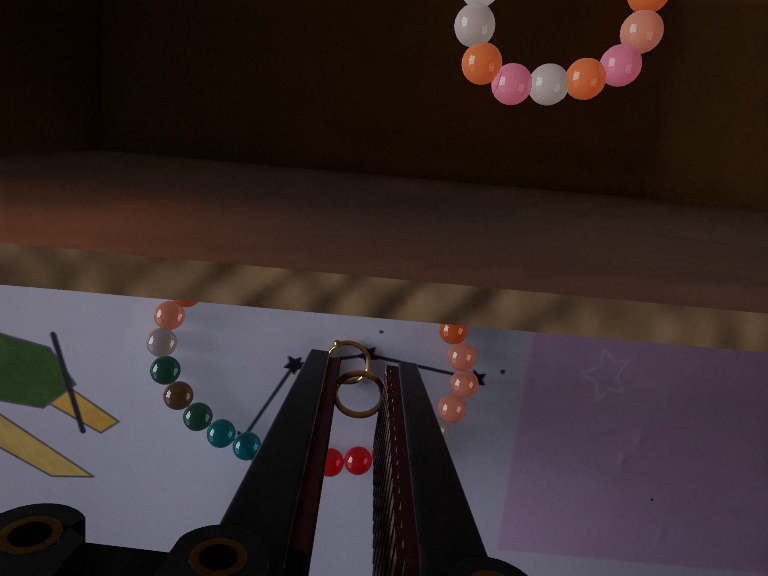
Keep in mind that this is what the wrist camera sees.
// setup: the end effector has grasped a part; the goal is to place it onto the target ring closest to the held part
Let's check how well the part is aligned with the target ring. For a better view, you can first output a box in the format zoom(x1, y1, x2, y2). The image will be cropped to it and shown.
zoom(300, 330, 420, 450)
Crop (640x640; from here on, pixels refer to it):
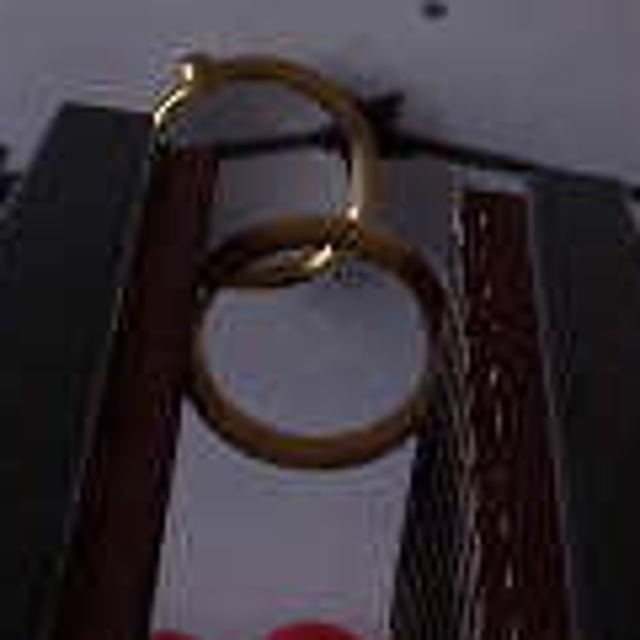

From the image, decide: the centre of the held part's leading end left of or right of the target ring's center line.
right

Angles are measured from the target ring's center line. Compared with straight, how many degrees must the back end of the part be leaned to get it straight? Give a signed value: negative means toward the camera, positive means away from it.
-7°

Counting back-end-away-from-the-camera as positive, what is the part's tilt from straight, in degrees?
7 degrees

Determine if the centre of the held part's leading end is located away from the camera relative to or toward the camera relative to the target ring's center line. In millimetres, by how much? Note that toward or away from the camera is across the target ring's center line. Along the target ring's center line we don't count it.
away, 0.4 mm
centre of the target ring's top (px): x=250, y=174
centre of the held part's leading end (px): x=324, y=328
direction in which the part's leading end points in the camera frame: [0.00, -0.33, 0.94]
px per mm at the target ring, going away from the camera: 18.6
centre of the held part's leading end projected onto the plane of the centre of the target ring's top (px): x=333, y=190
